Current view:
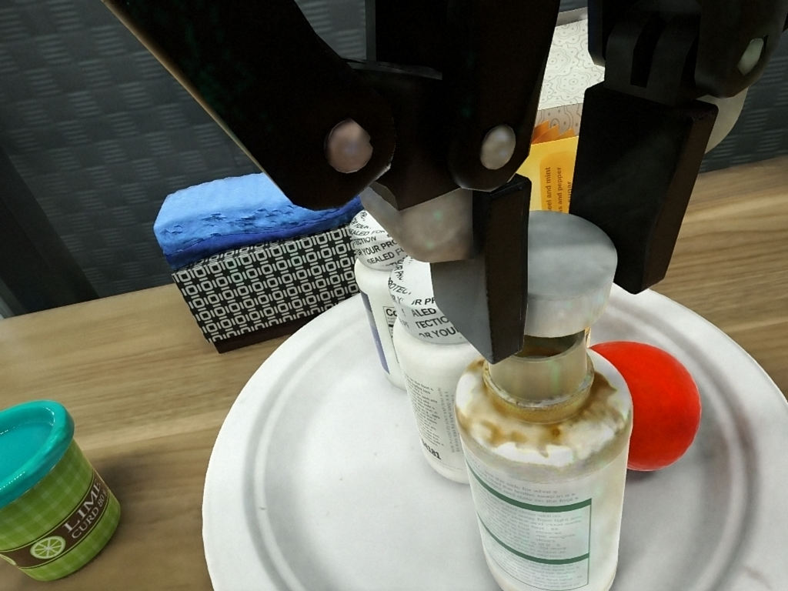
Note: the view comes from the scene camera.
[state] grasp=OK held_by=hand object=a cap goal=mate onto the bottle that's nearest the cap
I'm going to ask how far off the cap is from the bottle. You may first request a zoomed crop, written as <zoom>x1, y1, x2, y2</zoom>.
<zoom>410, 190, 650, 430</zoom>
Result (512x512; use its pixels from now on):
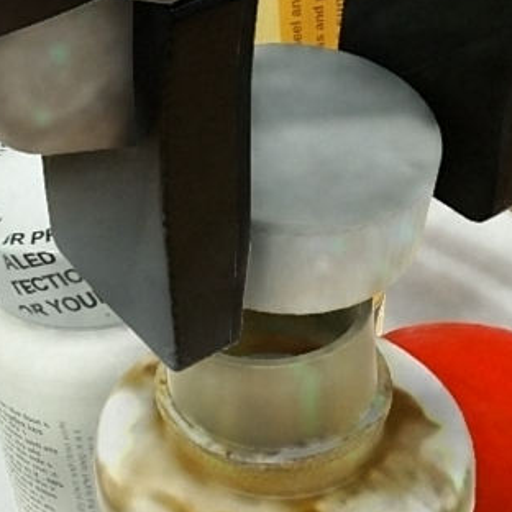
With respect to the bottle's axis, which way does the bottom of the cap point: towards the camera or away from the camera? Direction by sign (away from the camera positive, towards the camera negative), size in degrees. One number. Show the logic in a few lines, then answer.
If it were straight, the cap would be seen about 56° from end-on
It's seen about 45° from end-on
Its upper end leans 56 - 45 = 11° towards the camera, so its bottom points away from the camera
=> 11
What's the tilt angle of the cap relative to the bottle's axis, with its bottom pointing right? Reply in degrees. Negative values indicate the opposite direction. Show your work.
Bottom at (275, 211)
10 mm back along its center line: (287, 135)
If it were straight, that would be at (271, 124)
The difference has a component of 15.0 px right
At about 11.19 px/mm, that's 15.0 / 11.19 = 1.3 mm
Its upper end leans asin(1.3 / 10) = 7° that way, so its bottom points left
=> -7
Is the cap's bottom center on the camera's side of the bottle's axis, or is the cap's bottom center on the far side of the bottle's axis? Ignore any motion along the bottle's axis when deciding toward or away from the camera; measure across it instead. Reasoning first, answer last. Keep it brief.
Bottom at (275, 211), bottle at (264, 296)
Gap along the axis ≈ 10.3 mm
Pushed straight on, it lands at (279, 292)
Its miss has a component of 4.1 px away from the camera
Scale that way ≈ 5.97 px/mm
Offset = 4.1 / 5.97 = 0.7 mm
=> Far side
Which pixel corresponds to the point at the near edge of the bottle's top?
(267, 366)
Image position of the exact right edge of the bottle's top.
(374, 293)
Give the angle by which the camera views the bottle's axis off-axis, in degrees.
51
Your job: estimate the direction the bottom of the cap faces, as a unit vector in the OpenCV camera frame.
[0.11, 0.70, 0.71]
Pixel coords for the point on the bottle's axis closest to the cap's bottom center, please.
(259, 216)
